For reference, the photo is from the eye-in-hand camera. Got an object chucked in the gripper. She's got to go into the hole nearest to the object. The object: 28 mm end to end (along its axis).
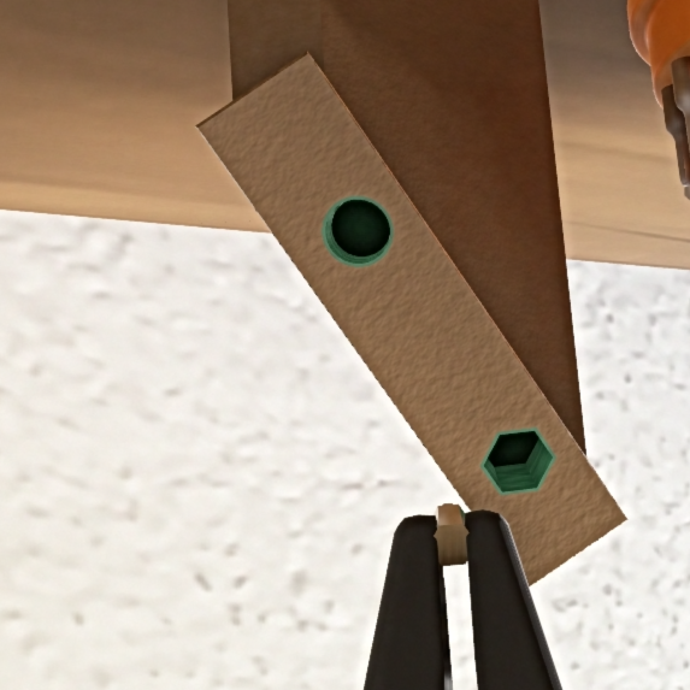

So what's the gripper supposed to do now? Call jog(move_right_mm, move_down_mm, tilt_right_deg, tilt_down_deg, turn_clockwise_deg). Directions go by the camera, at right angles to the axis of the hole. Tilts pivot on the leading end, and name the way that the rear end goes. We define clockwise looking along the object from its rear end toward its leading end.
jog(8.5, -2.7, 1, 7, 0)

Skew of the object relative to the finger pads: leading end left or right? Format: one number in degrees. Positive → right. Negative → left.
-1
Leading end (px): (448, 510)
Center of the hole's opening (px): (518, 461)
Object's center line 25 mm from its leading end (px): (451, 540)
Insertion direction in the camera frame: [-0.14, -0.15, 0.98]
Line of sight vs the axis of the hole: 13 deg
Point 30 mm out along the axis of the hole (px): (545, 525)
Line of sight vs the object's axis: 6 deg
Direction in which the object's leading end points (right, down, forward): [-0.12, -0.02, 0.99]

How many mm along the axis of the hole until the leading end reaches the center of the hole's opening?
Can't tell exactly from nearly end-on: probably 0 to 14 mm. A side view would settle it.
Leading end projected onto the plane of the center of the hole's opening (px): (444, 486)
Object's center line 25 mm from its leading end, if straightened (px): (457, 576)
